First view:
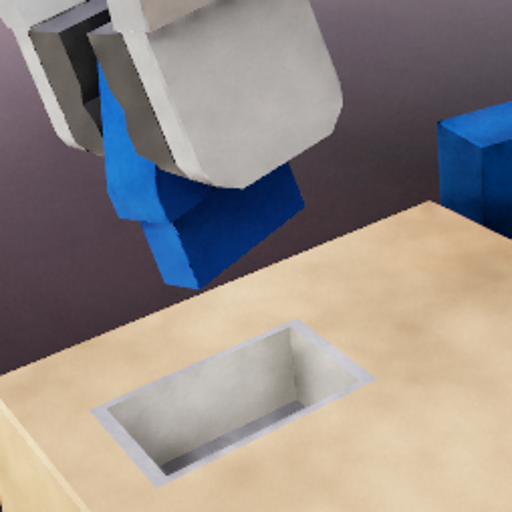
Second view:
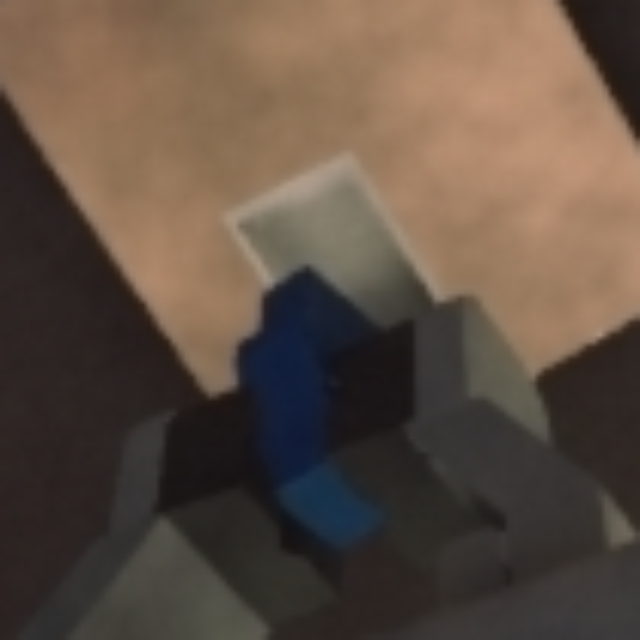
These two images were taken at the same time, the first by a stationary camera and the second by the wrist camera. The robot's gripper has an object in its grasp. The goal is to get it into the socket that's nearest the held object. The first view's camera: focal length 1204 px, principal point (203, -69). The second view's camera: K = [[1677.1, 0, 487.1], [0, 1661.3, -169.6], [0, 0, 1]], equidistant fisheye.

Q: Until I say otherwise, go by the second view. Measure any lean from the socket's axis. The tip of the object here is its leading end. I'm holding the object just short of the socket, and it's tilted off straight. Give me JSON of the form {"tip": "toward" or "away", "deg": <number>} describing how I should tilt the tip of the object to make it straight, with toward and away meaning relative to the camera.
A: {"tip": "away", "deg": 14}
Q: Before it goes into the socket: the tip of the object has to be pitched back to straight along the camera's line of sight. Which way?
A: Away from the lens
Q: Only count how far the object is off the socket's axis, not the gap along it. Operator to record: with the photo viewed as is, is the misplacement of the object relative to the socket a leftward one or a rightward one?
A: Leftward
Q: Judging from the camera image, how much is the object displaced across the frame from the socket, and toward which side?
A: 2 mm toward the left
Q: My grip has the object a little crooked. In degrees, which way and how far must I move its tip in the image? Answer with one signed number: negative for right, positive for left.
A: 7°
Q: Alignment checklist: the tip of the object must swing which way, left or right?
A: left
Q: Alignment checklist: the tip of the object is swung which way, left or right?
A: right
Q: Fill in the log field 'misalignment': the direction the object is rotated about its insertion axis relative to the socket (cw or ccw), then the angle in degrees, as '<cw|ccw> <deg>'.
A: ccw 12
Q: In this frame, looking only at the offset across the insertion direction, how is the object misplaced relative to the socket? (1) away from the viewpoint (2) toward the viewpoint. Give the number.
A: 2
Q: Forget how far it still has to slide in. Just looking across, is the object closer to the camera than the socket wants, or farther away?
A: closer
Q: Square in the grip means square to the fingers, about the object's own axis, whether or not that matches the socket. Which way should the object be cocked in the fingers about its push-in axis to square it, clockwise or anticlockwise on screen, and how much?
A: clockwise, 12°
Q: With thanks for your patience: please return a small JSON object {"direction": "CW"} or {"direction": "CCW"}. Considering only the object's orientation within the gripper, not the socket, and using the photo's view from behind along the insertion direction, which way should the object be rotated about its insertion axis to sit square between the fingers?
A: {"direction": "CW"}
